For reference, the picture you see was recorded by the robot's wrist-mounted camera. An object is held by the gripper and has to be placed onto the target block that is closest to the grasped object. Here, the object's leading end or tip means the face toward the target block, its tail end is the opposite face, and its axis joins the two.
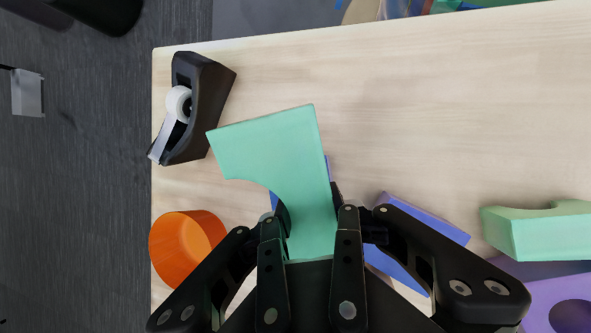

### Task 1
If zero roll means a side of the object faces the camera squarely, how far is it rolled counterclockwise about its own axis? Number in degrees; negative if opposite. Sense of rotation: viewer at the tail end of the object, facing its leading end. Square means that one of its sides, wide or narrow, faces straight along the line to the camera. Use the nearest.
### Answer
24
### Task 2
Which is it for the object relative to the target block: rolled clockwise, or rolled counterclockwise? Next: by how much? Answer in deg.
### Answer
Counterclockwise, 1°
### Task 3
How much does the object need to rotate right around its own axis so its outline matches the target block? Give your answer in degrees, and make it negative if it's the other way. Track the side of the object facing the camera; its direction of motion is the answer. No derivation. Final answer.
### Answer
1
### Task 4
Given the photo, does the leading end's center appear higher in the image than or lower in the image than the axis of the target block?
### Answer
Higher
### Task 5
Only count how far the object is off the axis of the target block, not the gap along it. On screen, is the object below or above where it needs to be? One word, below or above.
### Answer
above
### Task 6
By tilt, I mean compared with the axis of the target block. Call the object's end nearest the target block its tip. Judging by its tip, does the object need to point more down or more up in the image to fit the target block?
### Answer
down
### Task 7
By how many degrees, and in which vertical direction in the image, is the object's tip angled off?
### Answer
18° up
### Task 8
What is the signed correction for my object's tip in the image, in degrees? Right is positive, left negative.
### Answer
11°
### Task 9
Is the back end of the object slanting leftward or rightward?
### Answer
It slants rightward.
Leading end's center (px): (291, 191)
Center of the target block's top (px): (298, 191)
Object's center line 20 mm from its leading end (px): (289, 203)
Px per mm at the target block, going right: 0.8
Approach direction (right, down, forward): [0.28, -0.06, 0.96]
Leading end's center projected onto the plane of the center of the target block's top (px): (300, 186)
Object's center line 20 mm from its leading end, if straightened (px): (284, 196)
